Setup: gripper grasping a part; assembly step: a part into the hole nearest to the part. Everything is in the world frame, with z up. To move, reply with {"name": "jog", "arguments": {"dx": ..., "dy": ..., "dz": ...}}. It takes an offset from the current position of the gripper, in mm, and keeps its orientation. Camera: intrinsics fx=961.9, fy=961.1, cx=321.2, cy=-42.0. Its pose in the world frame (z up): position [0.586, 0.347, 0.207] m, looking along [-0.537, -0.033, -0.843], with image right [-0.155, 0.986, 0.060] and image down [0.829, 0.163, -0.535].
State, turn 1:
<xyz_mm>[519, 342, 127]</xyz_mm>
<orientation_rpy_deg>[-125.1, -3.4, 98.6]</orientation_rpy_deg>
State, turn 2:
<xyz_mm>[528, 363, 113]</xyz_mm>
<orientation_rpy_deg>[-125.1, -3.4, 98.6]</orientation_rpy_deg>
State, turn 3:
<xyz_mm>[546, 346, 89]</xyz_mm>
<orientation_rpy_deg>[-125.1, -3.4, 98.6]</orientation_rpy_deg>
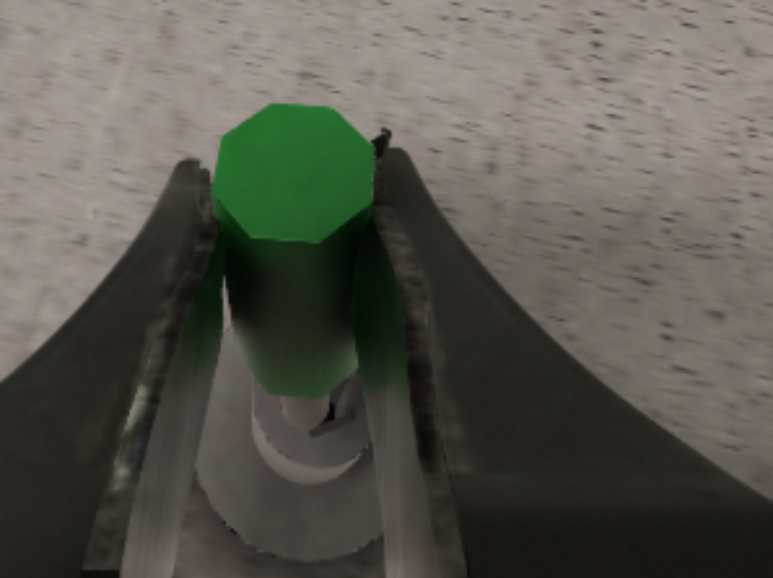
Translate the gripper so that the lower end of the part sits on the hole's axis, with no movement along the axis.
{"name": "jog", "arguments": {"dx": -5, "dy": 2, "dz": 0}}
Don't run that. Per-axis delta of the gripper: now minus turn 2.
[18, -17, -24]
